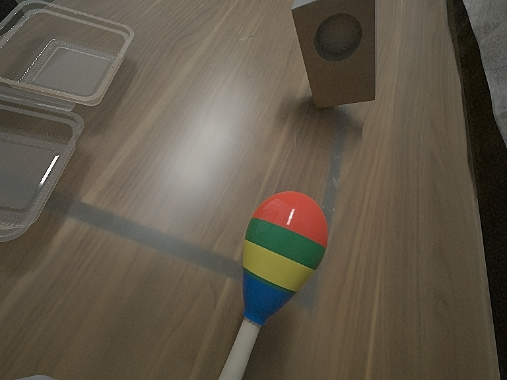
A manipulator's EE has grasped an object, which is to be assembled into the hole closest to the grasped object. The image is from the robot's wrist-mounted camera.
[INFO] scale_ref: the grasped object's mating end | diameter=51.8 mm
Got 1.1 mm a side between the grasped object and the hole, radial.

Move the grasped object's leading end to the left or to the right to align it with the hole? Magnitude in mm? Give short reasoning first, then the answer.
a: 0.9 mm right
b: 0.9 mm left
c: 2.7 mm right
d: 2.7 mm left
Leading end at (302, 194), hole at (337, 39)
Gap along the axis ≈ 218.9 mm
Pushed straight in, it lands at (340, 35)
Its miss has a component of 2.3 px to the right
Scale that way ≈ 0.86 px/mm
Offset = 2.3 / 0.86 = 2.7 mm
Answer: d
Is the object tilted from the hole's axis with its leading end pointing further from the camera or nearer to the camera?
nearer
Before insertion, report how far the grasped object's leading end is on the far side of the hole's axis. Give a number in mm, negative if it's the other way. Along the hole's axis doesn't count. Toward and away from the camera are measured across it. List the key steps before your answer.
Leading end at (302, 194), hole at (337, 39)
Gap along the axis ≈ 218.9 mm
Pushed straight in, it lands at (340, 35)
Its miss has a component of 4.1 px nearer to the camera
Scale that way ≈ 0.93 px/mm
Offset = 4.1 / 0.93 = 4.4 mm
Answer: -4.4
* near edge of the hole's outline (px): (343, 13)
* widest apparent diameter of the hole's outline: 52 px
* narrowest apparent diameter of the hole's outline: 44 px
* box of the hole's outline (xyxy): [314, 13, 361, 61]
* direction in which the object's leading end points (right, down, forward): [0.40, -0.89, 0.21]
